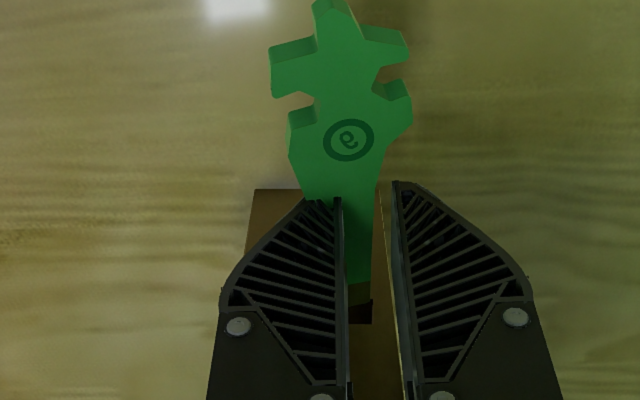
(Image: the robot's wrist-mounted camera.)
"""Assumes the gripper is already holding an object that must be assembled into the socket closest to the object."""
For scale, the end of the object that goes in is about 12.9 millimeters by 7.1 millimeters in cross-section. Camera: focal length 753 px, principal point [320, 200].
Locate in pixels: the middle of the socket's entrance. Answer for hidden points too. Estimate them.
[342, 311]
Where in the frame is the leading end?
[342, 299]
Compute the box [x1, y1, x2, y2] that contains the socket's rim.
[311, 298, 375, 324]
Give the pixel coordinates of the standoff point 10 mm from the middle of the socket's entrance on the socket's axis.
[343, 281]
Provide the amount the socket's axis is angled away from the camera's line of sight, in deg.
51 degrees
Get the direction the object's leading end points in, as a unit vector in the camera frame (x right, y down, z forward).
[0.03, 0.77, 0.64]
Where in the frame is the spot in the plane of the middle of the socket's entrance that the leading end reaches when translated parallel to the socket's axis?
[342, 312]
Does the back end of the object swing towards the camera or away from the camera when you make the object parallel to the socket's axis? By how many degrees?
away, 10 degrees
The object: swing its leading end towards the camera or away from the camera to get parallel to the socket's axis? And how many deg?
towards, 10 degrees
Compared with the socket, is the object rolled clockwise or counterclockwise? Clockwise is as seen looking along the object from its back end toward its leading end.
counterclockwise
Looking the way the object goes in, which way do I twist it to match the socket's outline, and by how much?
Clockwise, 8°
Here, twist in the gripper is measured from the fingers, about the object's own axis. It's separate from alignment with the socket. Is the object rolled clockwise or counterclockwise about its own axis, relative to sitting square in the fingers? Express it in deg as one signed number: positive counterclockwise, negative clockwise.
+8
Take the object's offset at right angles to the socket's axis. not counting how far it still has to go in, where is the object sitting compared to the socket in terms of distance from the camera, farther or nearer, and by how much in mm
nearer, 0.7 mm
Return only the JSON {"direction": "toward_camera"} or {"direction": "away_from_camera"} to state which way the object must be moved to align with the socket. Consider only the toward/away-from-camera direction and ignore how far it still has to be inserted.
{"direction": "away_from_camera"}
